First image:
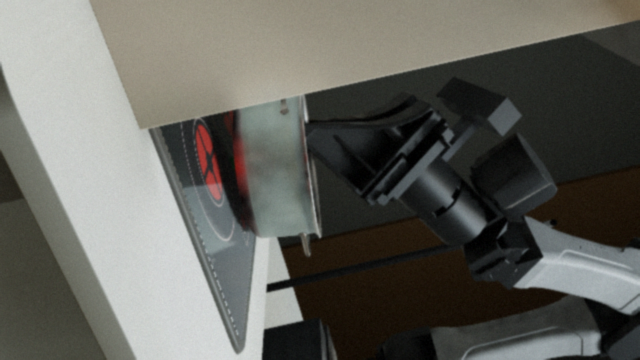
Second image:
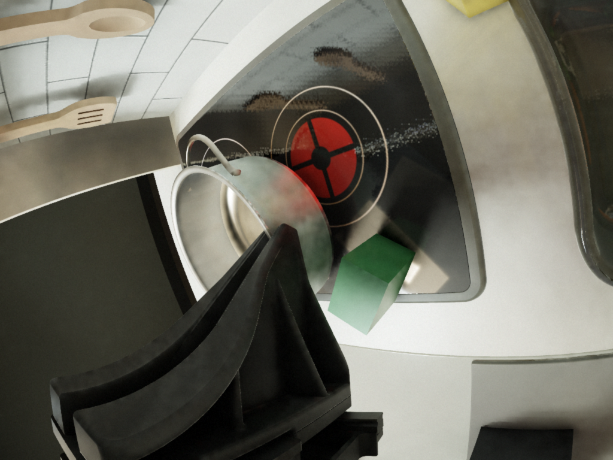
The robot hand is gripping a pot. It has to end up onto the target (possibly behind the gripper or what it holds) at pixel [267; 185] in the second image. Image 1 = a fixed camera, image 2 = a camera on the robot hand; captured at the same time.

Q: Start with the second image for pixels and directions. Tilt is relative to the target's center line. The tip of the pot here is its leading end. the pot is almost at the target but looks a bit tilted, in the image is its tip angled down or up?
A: its tip is angled up.
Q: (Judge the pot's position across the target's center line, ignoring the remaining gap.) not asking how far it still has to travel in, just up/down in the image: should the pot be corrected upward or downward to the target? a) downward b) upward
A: b
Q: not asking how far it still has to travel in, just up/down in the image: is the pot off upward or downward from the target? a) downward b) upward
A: a
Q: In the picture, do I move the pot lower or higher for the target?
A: Move it higher in the picture.
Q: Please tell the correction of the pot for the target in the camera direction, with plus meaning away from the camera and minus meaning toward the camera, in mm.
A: +4.8 mm
